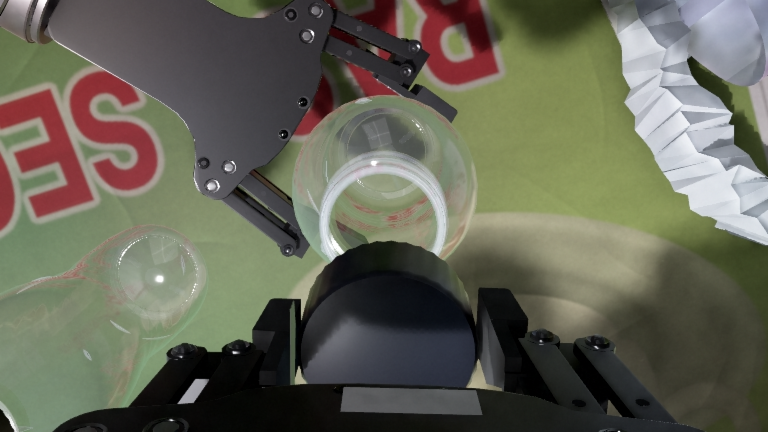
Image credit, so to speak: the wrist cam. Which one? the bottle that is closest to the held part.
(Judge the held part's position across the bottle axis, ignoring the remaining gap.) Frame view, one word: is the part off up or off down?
down

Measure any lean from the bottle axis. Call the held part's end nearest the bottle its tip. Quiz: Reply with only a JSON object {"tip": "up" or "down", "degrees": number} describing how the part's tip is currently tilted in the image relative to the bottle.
{"tip": "up", "degrees": 8}

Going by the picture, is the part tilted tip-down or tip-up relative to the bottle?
tip-up

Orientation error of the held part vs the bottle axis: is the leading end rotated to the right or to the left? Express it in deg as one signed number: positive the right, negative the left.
0

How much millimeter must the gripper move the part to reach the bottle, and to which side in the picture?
1.1 mm to the left

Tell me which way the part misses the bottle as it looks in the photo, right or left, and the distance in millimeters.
Right, 1.1 millimeters

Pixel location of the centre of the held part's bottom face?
(387, 317)

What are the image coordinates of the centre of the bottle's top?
(383, 228)

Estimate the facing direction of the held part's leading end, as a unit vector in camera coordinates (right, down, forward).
[0.01, -0.32, 0.95]

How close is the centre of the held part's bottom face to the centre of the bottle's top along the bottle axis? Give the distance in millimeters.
Hard to tell when looking along the axis: about 13 to 32 mm. A look from the side would help.

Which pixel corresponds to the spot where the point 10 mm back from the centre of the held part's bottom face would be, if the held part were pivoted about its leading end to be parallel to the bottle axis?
(388, 332)

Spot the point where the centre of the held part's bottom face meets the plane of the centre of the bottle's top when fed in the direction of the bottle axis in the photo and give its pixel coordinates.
(387, 297)
